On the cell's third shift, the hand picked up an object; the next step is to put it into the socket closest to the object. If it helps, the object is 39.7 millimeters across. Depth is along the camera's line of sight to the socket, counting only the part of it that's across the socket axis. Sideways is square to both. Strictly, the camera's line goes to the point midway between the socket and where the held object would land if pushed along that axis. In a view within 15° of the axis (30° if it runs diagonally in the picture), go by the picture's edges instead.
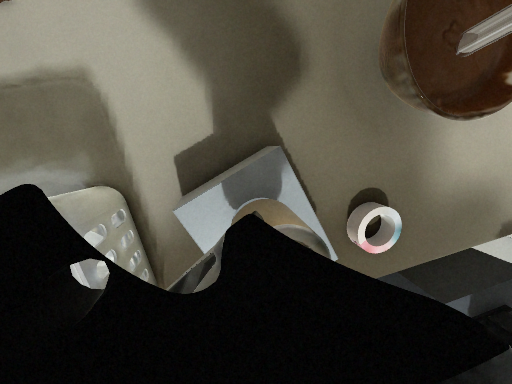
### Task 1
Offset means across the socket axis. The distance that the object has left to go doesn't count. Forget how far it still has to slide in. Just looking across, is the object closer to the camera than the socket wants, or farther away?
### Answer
closer
